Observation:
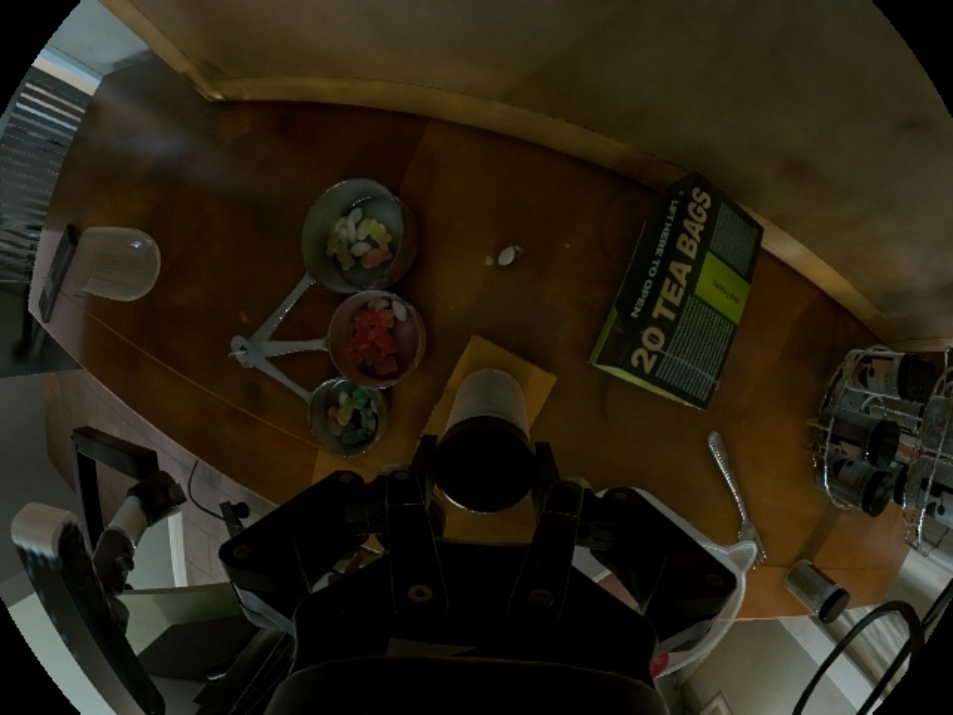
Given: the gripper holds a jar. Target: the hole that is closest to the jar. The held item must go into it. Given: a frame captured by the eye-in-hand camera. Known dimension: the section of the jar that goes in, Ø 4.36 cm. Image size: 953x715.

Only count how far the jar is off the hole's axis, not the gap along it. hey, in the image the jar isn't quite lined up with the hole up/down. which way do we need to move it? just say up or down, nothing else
down

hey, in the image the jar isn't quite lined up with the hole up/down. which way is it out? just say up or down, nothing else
up

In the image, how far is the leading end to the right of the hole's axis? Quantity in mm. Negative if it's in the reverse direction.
-0.1

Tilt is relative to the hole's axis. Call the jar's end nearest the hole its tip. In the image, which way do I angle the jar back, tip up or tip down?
Tip down

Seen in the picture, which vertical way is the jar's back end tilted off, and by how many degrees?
Down, 11°

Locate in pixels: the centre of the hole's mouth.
(490, 401)

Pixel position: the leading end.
(490, 399)

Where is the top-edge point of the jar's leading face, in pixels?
(490, 367)

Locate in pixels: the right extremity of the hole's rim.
(523, 401)

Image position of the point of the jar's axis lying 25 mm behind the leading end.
(488, 414)

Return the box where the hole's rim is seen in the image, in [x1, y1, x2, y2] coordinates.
[457, 368, 523, 433]

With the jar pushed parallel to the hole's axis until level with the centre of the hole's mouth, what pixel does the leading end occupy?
(490, 397)
